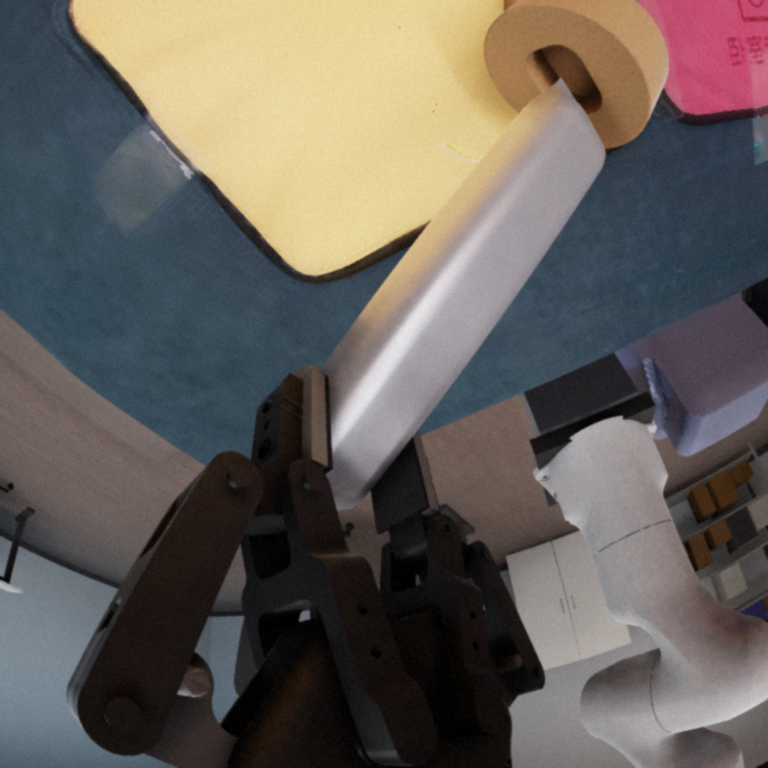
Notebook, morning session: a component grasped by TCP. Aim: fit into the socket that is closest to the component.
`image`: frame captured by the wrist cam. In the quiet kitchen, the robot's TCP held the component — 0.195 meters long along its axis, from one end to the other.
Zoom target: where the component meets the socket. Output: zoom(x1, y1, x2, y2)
zoom(368, 0, 768, 400)
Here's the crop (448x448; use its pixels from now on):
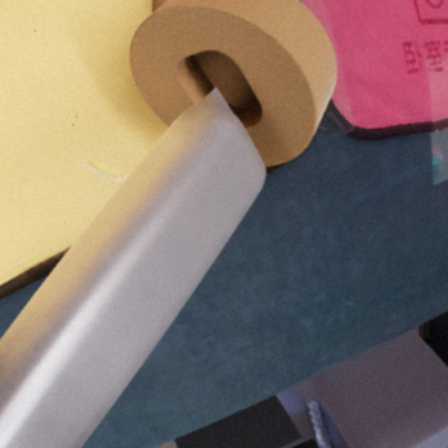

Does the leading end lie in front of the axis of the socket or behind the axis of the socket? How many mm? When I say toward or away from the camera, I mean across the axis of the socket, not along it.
In front, 6.4 mm

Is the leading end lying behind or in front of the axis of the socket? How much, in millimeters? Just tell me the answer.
In front, 6.4 mm

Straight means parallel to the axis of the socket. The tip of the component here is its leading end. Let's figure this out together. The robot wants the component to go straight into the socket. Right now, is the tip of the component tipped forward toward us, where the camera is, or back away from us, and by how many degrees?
Forward toward us, 3 degrees.

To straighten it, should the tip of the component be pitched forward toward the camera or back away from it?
The tip should be pitched back away from the camera.

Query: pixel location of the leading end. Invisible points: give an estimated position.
(240, 125)

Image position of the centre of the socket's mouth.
(218, 92)

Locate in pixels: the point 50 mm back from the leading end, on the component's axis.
(177, 209)

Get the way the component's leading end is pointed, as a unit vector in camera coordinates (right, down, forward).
[0.59, -0.80, -0.10]

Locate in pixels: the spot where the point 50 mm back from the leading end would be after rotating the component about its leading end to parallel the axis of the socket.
(184, 209)

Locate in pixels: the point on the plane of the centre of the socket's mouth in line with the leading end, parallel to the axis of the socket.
(254, 103)
